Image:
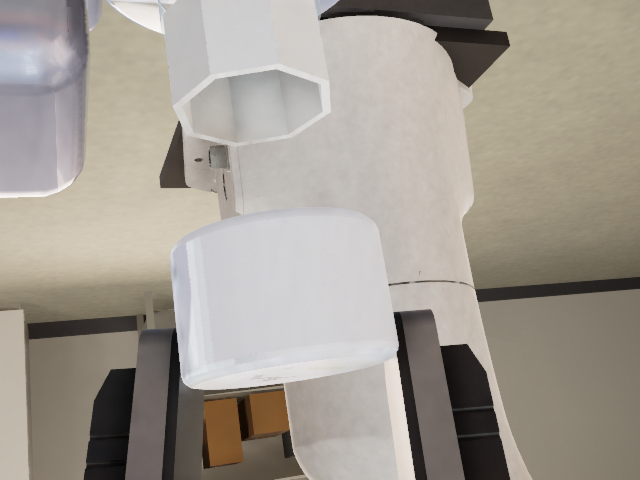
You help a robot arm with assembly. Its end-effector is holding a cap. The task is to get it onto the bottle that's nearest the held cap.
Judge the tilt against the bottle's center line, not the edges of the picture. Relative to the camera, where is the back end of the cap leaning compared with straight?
Away from the camera
